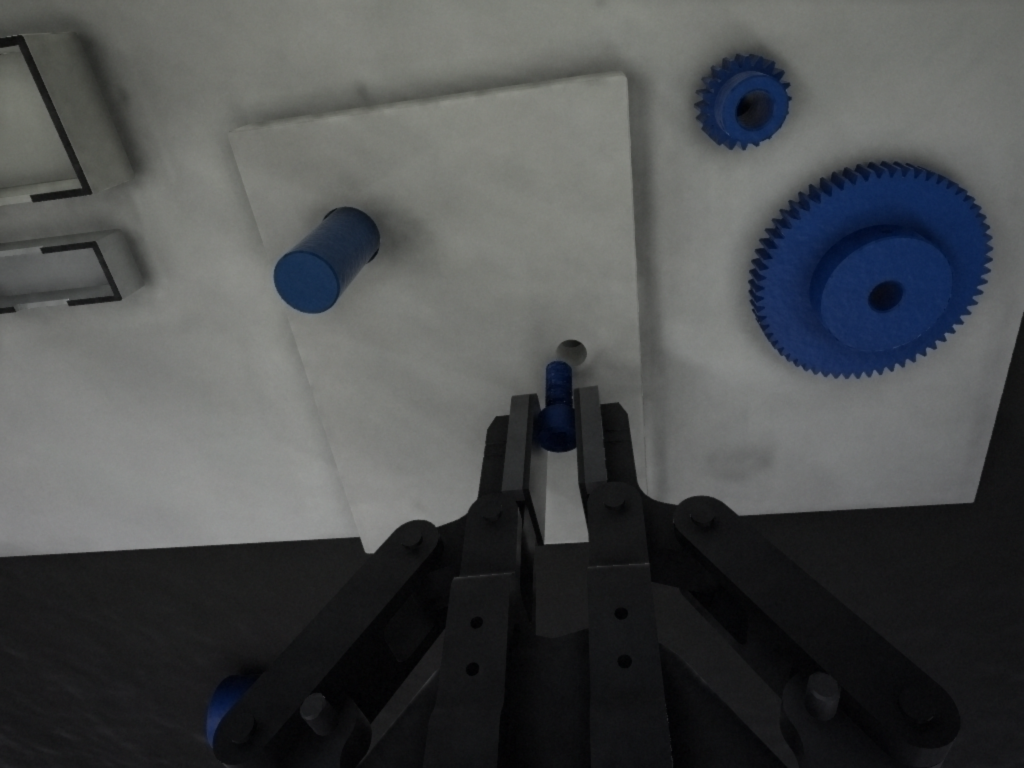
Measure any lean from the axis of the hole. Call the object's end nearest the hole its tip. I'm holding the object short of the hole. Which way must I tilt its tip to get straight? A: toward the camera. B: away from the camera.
B
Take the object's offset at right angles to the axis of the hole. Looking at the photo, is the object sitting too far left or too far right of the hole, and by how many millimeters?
Too far left, 3.7 mm
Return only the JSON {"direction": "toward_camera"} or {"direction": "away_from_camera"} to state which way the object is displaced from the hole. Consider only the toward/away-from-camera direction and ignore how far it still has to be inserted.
{"direction": "away_from_camera"}
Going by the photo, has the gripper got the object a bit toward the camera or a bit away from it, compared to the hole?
A bit away from the camera, 3.9 mm.
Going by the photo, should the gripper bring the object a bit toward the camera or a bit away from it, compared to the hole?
A bit toward the camera, 3.9 mm.
